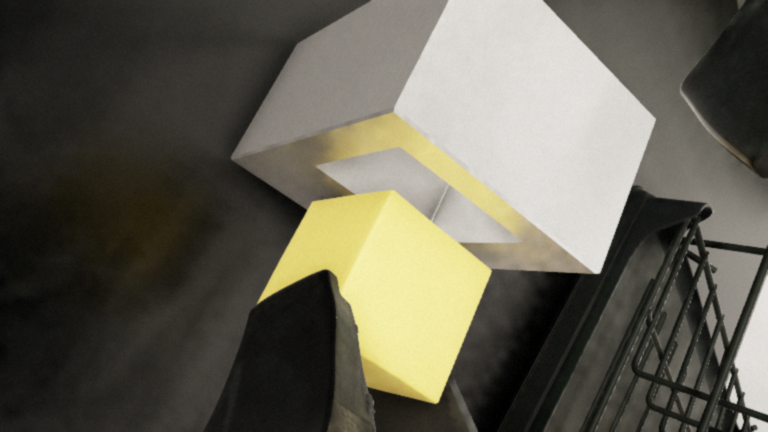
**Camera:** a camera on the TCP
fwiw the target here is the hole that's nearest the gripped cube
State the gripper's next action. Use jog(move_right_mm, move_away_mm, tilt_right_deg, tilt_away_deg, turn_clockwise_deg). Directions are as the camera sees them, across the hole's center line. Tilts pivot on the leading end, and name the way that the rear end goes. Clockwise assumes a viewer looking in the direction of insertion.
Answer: jog(-0.2, -13.5, 0, 4, -3)
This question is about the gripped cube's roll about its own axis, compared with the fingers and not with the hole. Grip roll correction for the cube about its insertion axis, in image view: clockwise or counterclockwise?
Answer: clockwise
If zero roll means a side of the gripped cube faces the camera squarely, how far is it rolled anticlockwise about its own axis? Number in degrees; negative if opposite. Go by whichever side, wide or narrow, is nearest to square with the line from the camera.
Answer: -33
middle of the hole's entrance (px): (414, 202)
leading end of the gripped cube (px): (400, 233)
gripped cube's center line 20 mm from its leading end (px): (365, 306)
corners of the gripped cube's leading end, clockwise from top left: (311, 199), (394, 187), (495, 270), (404, 269)
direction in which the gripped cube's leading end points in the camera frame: [0.41, -0.84, 0.36]
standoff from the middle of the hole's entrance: 4 mm
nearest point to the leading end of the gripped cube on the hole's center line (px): (406, 217)
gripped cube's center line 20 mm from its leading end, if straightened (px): (365, 307)
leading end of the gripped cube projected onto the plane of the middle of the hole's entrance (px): (407, 219)
